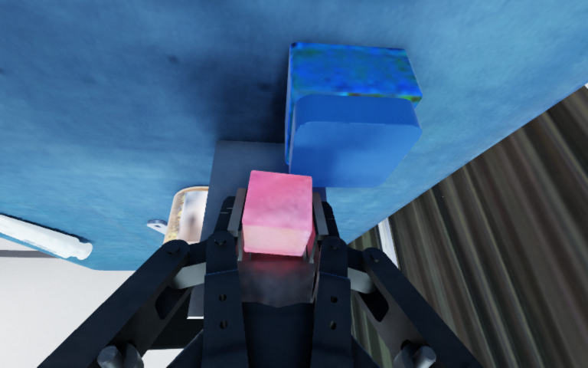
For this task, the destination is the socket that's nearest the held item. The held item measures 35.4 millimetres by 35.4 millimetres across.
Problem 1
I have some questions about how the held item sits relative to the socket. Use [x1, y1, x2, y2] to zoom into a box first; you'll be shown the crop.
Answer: [230, 160, 340, 270]
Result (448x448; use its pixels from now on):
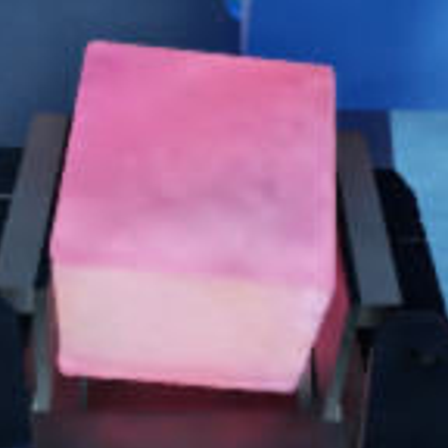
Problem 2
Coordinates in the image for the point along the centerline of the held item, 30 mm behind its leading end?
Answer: (200, 176)
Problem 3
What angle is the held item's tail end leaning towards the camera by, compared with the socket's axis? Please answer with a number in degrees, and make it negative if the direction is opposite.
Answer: -8
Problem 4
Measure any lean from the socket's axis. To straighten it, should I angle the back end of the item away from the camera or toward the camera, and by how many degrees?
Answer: Toward the camera, 8 degrees
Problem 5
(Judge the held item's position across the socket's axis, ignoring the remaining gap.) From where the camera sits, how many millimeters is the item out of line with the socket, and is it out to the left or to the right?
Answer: 2.2 mm, to the left
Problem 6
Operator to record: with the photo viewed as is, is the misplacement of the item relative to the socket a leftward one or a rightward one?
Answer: Leftward
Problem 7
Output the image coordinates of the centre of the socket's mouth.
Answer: (198, 296)
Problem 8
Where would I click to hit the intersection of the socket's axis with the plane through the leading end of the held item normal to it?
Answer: (200, 280)
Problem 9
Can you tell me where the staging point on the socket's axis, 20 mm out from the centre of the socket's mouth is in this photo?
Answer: (204, 255)
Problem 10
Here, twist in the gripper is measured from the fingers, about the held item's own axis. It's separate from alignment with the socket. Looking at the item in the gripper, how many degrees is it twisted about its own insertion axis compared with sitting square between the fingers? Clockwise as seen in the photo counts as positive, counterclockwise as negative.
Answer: 3°
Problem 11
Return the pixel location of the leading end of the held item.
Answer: (187, 277)
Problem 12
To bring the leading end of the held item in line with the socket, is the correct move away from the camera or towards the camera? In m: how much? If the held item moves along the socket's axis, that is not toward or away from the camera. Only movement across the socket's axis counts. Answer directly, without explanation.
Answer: Towards, 0.0002 m
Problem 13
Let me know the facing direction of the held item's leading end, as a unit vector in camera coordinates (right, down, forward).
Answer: [-0.12, 0.59, 0.80]
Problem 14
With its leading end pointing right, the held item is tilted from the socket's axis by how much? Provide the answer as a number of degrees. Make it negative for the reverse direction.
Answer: -1
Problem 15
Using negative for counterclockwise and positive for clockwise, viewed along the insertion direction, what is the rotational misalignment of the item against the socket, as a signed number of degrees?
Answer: +4°
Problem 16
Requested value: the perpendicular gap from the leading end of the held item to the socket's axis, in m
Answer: 0.0022 m
